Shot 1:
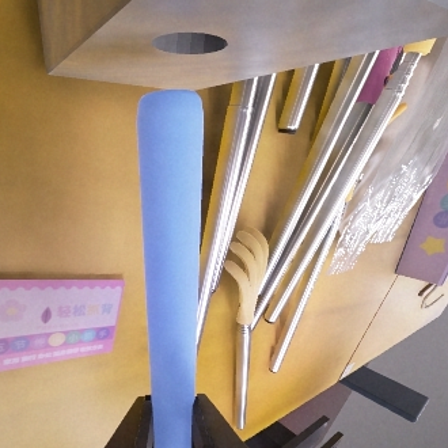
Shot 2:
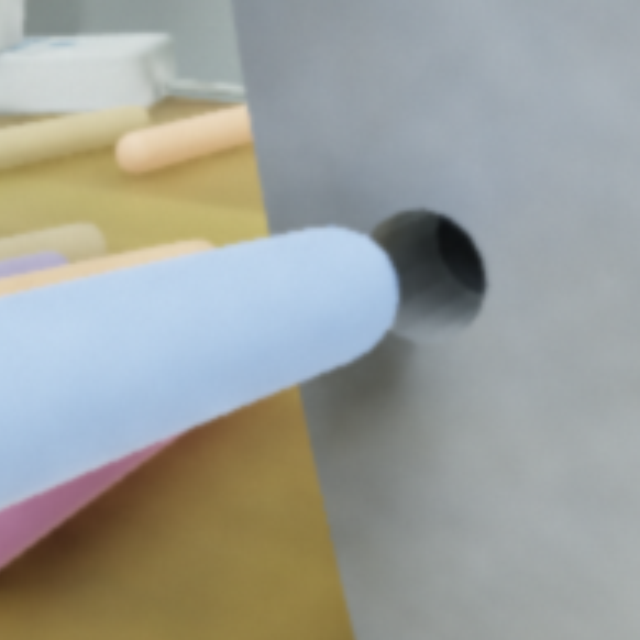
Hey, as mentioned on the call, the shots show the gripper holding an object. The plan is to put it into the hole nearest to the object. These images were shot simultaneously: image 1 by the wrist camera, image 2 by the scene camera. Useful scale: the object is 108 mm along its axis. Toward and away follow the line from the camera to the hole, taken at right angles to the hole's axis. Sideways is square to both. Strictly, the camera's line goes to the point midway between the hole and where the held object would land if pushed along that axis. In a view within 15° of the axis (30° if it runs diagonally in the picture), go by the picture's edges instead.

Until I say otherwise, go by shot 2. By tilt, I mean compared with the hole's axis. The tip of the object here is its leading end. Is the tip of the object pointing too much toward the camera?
No
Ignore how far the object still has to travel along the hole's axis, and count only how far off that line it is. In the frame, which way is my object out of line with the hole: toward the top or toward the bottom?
top
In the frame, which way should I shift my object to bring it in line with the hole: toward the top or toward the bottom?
bottom
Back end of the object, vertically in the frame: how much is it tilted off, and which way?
5.0°, up
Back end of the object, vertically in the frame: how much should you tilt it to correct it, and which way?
5.0°, down
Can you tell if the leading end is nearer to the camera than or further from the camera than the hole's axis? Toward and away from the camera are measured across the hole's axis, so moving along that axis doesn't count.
further
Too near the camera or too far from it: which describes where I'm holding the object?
Too far from it.
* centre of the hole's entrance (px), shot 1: (189, 44)
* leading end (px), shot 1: (169, 96)
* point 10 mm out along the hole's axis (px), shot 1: (184, 113)
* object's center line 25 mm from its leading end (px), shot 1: (170, 235)
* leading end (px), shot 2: (346, 290)
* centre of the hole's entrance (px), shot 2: (421, 277)
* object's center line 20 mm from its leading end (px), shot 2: (234, 324)
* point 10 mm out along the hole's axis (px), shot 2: (374, 303)
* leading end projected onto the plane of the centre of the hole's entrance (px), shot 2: (382, 270)
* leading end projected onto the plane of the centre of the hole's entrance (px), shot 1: (172, 39)
